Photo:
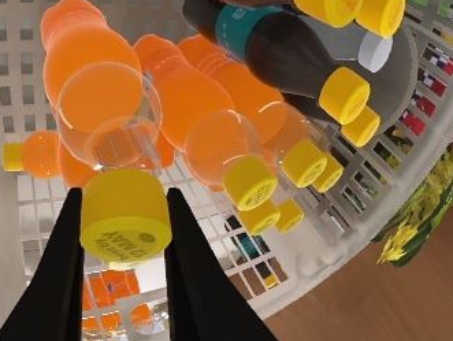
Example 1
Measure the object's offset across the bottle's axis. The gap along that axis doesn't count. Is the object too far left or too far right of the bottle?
left
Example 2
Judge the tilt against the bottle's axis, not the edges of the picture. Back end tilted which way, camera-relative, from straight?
Toward the camera.
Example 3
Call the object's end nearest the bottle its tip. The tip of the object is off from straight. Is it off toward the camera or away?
away
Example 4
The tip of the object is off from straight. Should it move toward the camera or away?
toward
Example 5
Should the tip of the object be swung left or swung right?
It should be swung left.
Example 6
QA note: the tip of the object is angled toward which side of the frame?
Right
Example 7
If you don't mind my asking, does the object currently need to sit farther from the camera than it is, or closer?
farther
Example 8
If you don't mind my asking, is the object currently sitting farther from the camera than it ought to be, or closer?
closer
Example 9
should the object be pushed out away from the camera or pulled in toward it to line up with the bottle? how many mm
pushed out away from the camera, 2.2 mm
